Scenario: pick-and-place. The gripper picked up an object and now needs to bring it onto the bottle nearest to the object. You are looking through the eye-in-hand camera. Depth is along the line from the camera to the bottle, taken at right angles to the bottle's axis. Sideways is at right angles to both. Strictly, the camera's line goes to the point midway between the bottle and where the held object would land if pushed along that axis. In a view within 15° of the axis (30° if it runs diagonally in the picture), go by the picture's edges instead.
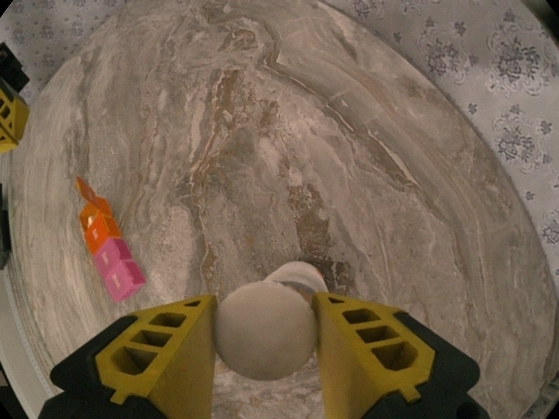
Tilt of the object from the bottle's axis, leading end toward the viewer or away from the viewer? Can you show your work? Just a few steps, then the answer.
If it were straight, the object would be seen about 23° from end-on
It's seen about 12° from end-on
Its tail end leans 23 - 12 = 11° toward the viewer, so its leading end points away from the viewer
Answer: Away
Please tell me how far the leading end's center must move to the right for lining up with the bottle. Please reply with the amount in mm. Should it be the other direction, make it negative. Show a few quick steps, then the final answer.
Leading end at (265, 326), bottle at (288, 316)
Gap along the axis ≈ 12.1 mm
Pushed straight on, it lands at (269, 318)
Its miss has a component of 16.4 px to the left
Scale that way ≈ 2.07 px/mm
Offset = 16.4 / 2.07 = 7.9 mm
Answer: 7.9
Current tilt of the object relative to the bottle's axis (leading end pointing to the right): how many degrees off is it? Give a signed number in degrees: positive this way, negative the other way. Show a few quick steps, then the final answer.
Leading end at (265, 326)
10 mm back along its center line: (264, 331)
If it were straight, that would be at (260, 334)
The difference has a component of 2.8 px to the right
At about 2.52 px/mm, that's 2.8 / 2.52 = 1.1 mm
Its tail end leans asin(1.1 / 10) = 6° that way, so its leading end points to the left
Answer: -6
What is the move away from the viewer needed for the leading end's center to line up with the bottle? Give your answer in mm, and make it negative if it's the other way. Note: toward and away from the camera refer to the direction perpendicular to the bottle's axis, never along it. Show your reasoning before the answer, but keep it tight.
Leading end at (265, 326), bottle at (288, 316)
Gap along the axis ≈ 12.1 mm
Pushed straight on, it lands at (269, 318)
Its miss has a component of 9.7 px away from the viewer
Scale that way ≈ 1.9 px/mm
Offset = 9.7 / 1.9 = 5.1 mm
Answer: -5.1
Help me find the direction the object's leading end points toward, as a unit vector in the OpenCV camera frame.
[-0.05, 0.30, 0.95]
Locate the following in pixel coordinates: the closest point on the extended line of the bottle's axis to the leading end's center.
(286, 324)
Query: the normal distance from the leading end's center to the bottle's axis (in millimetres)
9.5
